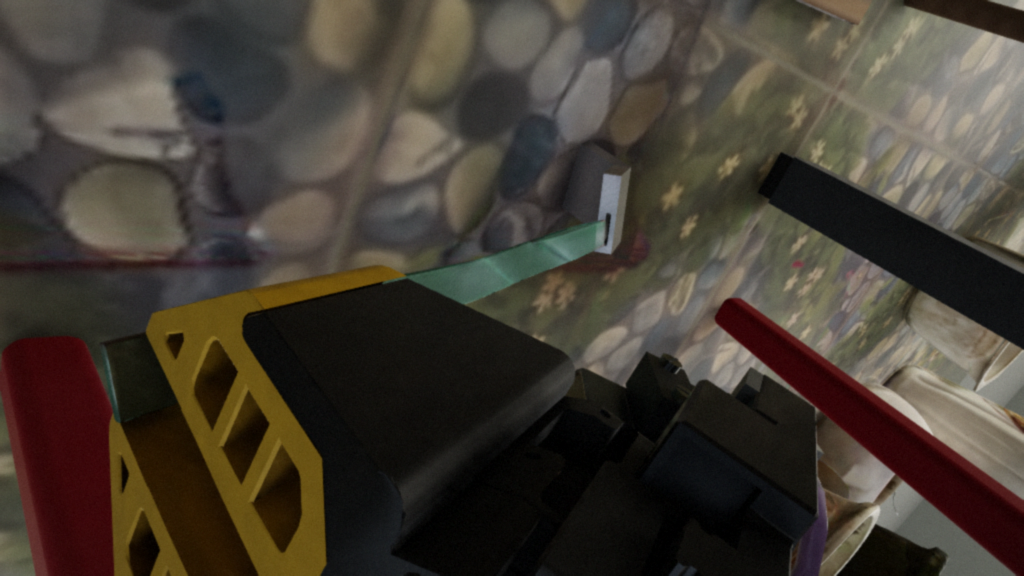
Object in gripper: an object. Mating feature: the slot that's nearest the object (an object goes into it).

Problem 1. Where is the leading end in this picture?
(603, 232)
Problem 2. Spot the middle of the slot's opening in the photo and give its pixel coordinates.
(606, 229)
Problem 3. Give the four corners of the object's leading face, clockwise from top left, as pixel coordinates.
(603, 219), (605, 219), (604, 246), (601, 246)
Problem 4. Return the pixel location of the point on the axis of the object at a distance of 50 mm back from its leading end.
(575, 241)
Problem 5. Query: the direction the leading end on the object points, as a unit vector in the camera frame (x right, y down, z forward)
[0.40, -0.16, 0.90]
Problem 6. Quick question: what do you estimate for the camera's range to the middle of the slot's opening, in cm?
38.4 cm
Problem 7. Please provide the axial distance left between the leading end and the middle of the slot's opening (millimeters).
1.3 mm
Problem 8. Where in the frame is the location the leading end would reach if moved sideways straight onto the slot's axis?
(606, 230)
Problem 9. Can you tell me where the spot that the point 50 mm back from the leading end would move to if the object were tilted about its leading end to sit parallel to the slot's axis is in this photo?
(582, 256)
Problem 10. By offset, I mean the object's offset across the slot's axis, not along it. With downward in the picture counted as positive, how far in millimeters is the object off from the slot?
+1.7 mm
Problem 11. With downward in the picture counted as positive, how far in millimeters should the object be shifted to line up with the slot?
-1.7 mm
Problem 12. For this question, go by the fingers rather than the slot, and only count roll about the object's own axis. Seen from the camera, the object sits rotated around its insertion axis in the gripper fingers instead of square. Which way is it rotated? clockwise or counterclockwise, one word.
counterclockwise
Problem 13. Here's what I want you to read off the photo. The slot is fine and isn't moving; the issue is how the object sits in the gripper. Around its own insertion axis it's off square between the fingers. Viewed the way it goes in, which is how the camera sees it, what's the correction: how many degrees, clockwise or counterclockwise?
27.0 degrees clockwise
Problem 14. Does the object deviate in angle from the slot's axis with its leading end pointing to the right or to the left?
right
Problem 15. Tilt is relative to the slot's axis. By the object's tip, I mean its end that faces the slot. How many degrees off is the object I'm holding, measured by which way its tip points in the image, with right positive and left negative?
4.7°
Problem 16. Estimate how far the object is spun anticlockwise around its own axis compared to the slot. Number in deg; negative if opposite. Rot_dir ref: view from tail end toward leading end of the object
5.5
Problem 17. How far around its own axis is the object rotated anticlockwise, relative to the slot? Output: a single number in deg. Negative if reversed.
5.5
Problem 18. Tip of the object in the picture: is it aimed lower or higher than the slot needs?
lower
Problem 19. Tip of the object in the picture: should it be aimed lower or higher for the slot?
higher
